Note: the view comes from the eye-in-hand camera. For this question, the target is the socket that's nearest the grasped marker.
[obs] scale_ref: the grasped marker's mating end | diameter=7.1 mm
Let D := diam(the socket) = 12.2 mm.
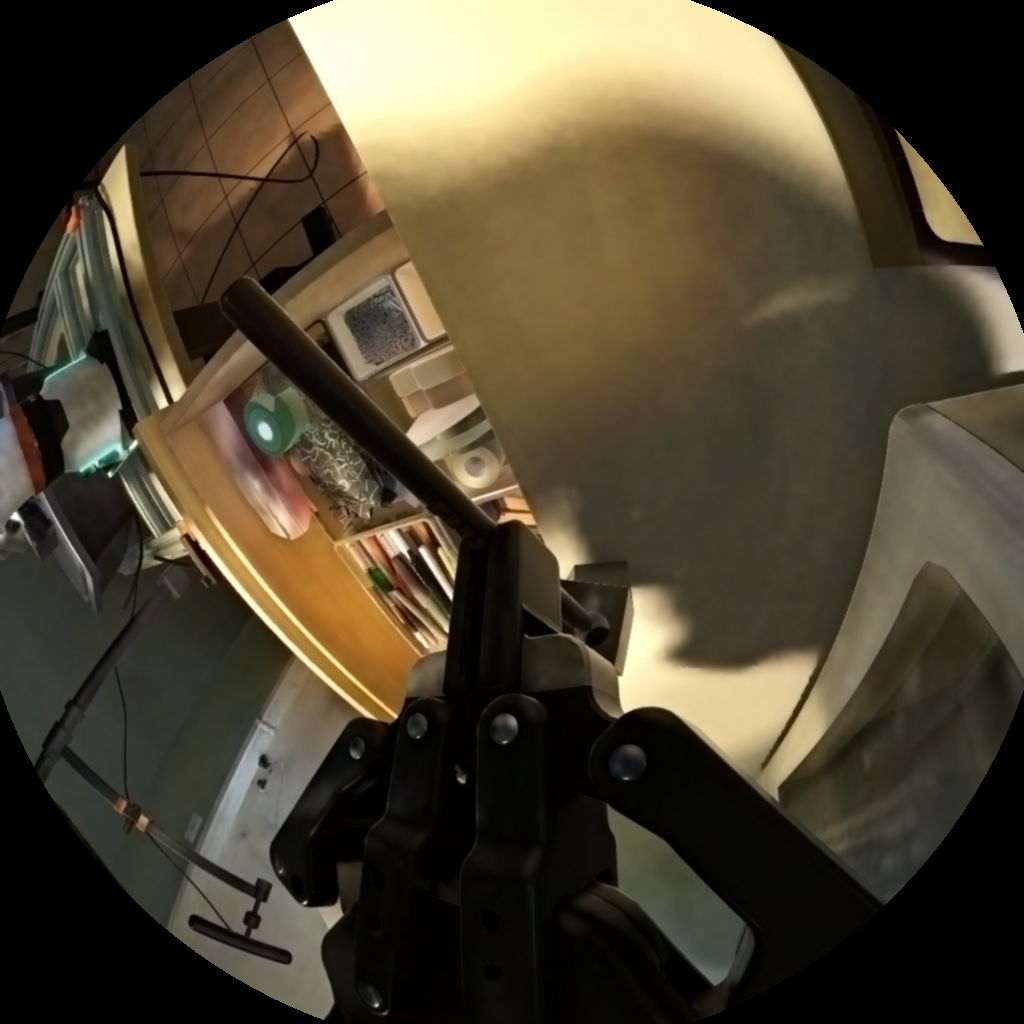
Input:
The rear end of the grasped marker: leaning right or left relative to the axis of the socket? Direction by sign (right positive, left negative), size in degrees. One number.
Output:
-12
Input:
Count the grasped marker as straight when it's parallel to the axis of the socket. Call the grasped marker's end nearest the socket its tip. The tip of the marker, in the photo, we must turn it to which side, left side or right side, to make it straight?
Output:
left
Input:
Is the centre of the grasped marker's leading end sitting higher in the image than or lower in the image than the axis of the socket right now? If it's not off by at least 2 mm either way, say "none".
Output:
none
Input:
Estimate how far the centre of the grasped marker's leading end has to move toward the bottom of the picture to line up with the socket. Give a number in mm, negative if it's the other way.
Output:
-0.6
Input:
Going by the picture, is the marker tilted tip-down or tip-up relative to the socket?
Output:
tip-down
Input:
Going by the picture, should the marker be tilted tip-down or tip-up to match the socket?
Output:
tip-up
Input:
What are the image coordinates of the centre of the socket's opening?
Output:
x=591, y=629
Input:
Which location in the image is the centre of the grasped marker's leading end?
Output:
x=590, y=629
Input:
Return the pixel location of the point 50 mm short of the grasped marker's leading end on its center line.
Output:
x=511, y=558
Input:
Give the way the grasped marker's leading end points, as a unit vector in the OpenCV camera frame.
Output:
[0.53, 0.57, 0.63]
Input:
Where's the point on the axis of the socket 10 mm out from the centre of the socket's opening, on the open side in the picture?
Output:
x=586, y=622
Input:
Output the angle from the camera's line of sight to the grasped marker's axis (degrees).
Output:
30 degrees
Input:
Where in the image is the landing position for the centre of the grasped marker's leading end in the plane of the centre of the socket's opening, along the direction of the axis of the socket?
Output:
x=592, y=631
